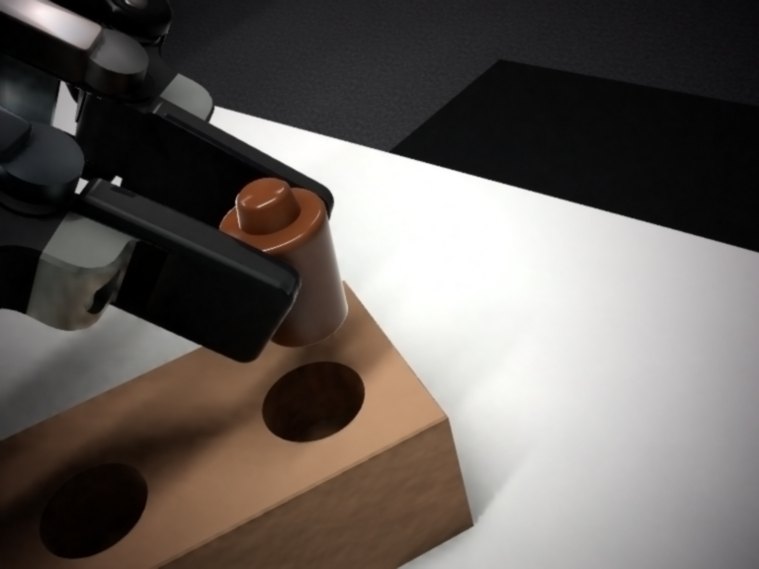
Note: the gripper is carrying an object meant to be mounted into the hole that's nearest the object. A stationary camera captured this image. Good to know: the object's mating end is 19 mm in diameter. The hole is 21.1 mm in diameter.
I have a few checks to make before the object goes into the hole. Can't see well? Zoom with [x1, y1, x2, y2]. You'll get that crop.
[120, 70, 580, 530]
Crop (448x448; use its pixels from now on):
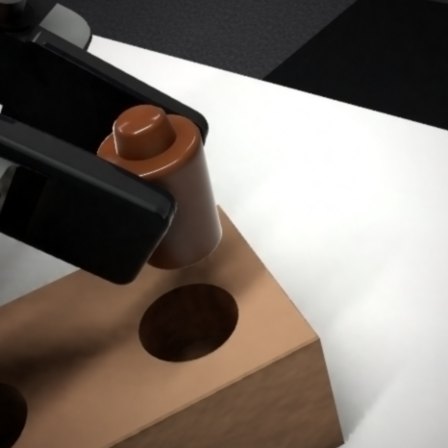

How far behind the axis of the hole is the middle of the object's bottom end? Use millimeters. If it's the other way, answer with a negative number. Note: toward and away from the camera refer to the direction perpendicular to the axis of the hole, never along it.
6.0

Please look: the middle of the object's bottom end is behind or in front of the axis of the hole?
behind

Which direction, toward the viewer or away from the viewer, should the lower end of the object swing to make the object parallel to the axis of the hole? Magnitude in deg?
away, 1 degree

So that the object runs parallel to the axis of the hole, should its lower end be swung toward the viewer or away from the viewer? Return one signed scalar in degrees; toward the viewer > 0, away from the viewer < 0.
-1
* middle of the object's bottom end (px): (181, 241)
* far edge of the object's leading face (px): (171, 216)
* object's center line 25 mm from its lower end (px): (145, 139)
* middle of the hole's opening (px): (188, 321)

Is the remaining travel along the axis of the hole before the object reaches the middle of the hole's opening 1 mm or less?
no

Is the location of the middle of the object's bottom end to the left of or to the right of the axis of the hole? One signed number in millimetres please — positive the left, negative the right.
-4.2

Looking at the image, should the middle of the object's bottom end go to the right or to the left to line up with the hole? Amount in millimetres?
left, 4.2 mm
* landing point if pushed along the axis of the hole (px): (200, 294)
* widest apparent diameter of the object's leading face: 86 px
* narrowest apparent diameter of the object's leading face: 54 px
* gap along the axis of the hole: 15.8 mm
